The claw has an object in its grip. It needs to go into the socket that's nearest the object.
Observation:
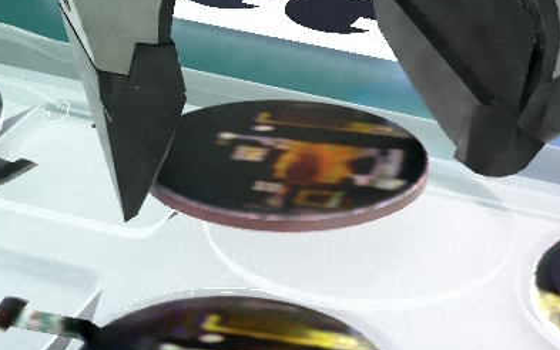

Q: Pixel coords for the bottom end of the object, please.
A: [283, 172]

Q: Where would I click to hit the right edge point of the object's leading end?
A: [429, 177]

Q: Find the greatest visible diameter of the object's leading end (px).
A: 291 px

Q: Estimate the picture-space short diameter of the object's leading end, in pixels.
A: 120 px

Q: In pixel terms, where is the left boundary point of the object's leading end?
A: [138, 166]

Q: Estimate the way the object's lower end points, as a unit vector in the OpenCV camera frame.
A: [-0.04, 0.90, 0.43]

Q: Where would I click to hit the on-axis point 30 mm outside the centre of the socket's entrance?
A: [372, 46]

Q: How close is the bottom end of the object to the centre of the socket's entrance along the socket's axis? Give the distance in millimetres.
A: 6.6 mm

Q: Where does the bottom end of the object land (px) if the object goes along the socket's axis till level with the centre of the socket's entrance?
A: [281, 208]

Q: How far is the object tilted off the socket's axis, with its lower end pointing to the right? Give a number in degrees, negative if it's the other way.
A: 1.7

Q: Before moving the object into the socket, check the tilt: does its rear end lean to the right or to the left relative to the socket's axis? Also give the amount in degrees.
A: left, 1.7°

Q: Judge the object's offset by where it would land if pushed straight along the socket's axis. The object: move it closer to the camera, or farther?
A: Closer

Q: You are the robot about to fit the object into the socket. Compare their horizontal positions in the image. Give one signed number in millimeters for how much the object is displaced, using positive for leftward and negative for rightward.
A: +12.4 mm

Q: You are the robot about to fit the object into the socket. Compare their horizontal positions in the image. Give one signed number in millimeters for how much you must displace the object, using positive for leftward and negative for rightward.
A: -12.4 mm
